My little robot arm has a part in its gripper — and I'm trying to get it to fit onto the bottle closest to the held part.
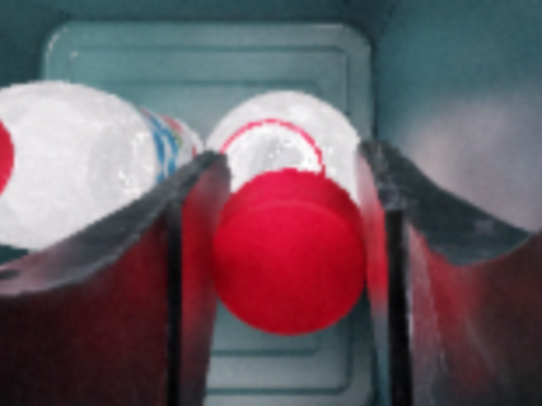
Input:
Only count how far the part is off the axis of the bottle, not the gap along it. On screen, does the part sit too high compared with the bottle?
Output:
No
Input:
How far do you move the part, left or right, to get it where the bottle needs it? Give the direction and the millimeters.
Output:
9 mm left
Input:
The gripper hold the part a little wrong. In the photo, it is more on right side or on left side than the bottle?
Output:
Right side
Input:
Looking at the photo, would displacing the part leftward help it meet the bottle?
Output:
Yes
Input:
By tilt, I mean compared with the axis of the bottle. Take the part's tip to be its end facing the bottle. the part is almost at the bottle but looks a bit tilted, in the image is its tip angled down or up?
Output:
its tip is angled up.
